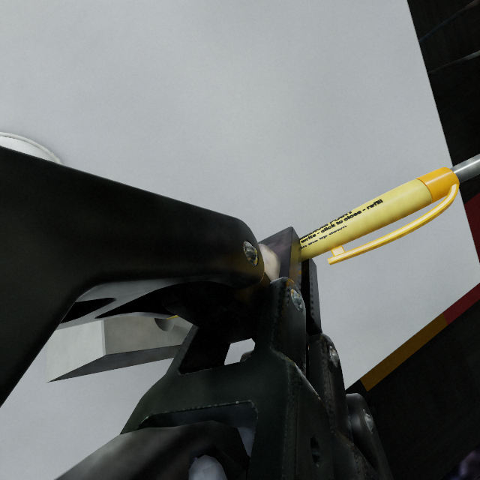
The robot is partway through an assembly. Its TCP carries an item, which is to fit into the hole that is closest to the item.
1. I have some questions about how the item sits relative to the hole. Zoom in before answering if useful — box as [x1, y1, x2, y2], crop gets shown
[100, 270, 200, 370]
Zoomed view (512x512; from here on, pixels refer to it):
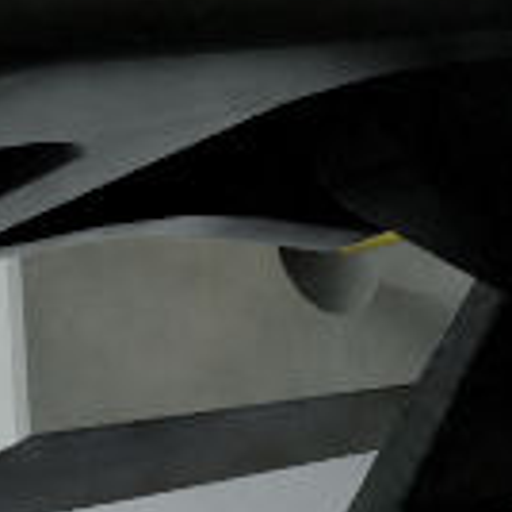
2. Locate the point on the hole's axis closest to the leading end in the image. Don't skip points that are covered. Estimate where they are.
(366, 221)
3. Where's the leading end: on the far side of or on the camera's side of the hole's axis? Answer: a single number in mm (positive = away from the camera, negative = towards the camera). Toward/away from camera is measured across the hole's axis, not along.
-4.3
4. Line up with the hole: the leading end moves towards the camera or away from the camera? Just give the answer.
Away
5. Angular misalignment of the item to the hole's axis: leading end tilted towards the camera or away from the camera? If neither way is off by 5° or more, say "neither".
neither
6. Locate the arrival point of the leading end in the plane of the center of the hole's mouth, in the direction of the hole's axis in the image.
(303, 252)
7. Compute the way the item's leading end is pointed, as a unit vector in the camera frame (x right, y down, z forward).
[-0.83, 0.46, 0.32]
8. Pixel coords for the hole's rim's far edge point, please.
(374, 217)
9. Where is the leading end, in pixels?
(340, 234)
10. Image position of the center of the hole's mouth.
(330, 239)
